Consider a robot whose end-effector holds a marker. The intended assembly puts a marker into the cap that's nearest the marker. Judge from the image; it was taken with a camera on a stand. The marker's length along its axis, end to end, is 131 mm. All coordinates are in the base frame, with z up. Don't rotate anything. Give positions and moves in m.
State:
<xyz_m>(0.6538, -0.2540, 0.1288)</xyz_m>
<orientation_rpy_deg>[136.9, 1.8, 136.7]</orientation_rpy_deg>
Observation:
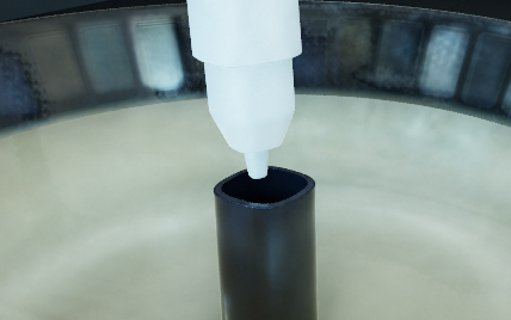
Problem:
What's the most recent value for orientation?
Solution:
[136.9, 1.8, 136.7]
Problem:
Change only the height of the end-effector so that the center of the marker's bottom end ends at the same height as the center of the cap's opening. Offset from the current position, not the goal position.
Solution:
(0.0000, 0.0000, -0.0024)
